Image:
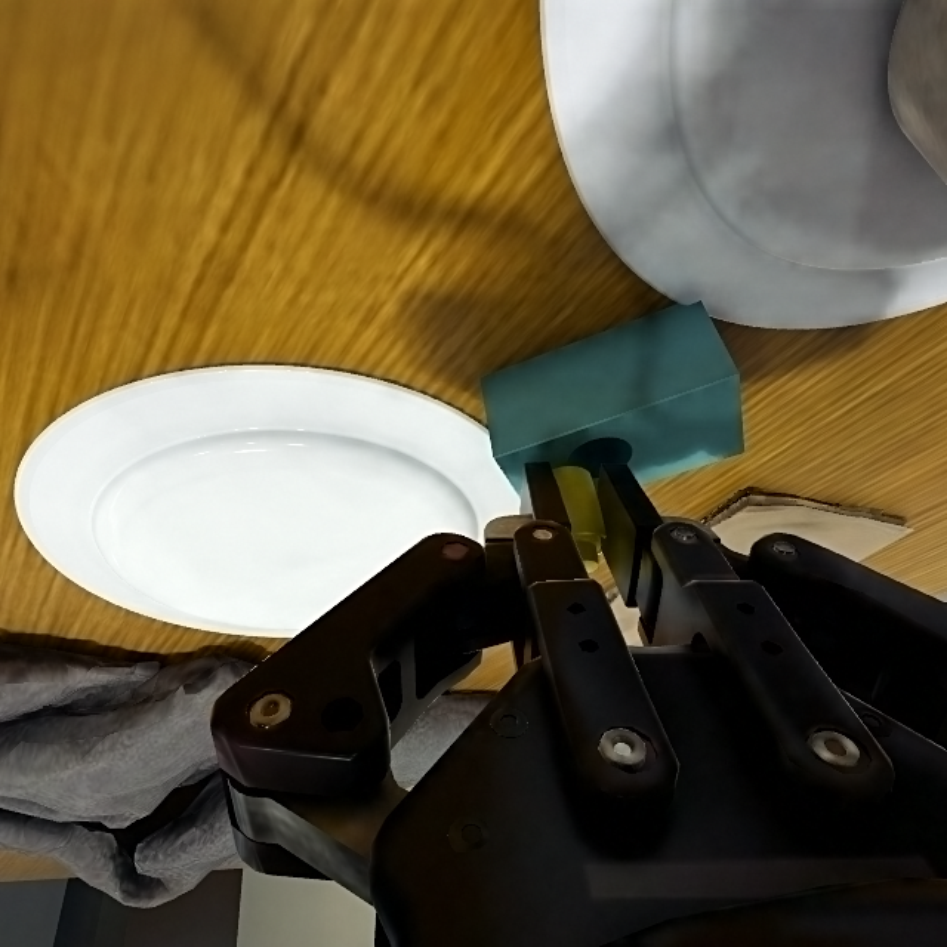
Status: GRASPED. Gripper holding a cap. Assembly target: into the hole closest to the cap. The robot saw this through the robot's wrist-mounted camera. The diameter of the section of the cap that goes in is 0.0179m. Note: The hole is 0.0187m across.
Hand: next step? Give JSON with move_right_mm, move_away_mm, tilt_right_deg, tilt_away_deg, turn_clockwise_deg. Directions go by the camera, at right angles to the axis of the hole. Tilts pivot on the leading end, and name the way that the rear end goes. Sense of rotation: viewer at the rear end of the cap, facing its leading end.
{"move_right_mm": 11.2, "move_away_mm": -1.7, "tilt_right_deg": 3, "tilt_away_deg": -4, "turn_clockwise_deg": 0}
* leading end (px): x=563, y=480
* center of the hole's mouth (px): x=599, y=458
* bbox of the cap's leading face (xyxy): [537, 465, 590, 494]
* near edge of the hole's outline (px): x=595, y=439
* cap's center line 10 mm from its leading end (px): x=569, y=510
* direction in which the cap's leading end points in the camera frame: [-0.08, -0.84, 0.53]
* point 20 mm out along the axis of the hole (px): x=617, y=518
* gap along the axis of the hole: 2.8 mm
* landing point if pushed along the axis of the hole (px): x=562, y=472
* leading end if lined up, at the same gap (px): x=601, y=466
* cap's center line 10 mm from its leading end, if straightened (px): x=571, y=509
